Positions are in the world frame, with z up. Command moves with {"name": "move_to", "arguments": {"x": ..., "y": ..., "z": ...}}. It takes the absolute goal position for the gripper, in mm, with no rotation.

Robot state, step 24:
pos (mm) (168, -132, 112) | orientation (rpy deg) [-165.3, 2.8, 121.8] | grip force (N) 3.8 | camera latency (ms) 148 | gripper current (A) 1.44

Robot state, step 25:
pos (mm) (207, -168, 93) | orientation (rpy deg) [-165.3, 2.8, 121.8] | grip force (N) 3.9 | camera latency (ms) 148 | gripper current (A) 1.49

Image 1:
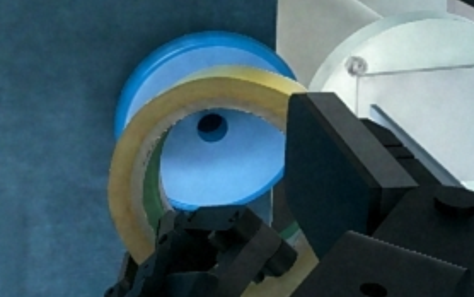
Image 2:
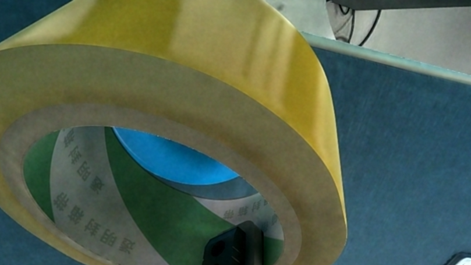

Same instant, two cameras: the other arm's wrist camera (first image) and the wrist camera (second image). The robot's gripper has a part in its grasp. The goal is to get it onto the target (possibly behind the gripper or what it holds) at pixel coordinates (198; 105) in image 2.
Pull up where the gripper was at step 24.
(168, -132, 112)
